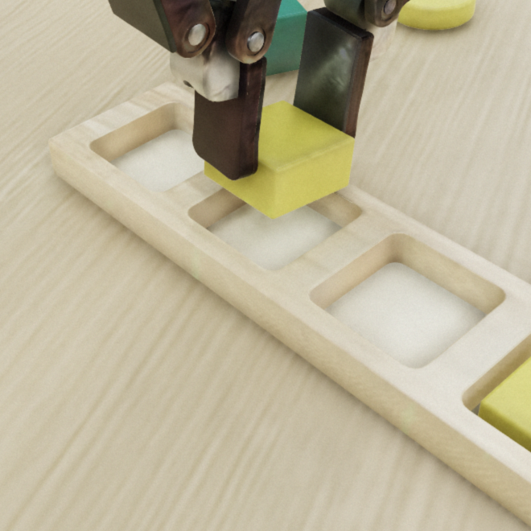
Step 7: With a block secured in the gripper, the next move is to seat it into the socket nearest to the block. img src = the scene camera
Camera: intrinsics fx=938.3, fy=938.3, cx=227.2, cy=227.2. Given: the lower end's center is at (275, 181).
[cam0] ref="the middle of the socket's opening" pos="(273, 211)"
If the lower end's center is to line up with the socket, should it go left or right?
left

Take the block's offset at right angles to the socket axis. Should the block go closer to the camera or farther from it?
Closer

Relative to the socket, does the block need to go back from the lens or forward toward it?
Forward toward the lens, 5.2 mm.

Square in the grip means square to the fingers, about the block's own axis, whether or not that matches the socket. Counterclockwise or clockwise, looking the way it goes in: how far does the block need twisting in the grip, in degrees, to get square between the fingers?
clockwise, 3 degrees

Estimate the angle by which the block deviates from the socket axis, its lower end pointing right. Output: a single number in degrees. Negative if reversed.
-5

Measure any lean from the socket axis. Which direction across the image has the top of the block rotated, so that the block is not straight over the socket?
Right

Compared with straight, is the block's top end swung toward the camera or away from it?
The top end is swung away from the camera.

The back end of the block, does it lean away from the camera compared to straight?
Yes

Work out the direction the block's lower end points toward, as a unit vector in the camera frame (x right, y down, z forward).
[-0.06, 0.83, 0.56]

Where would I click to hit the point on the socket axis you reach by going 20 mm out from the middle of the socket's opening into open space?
(273, 157)

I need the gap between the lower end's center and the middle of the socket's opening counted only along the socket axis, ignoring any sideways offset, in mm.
7.5 mm

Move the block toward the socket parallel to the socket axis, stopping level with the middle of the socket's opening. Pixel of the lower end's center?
(275, 200)
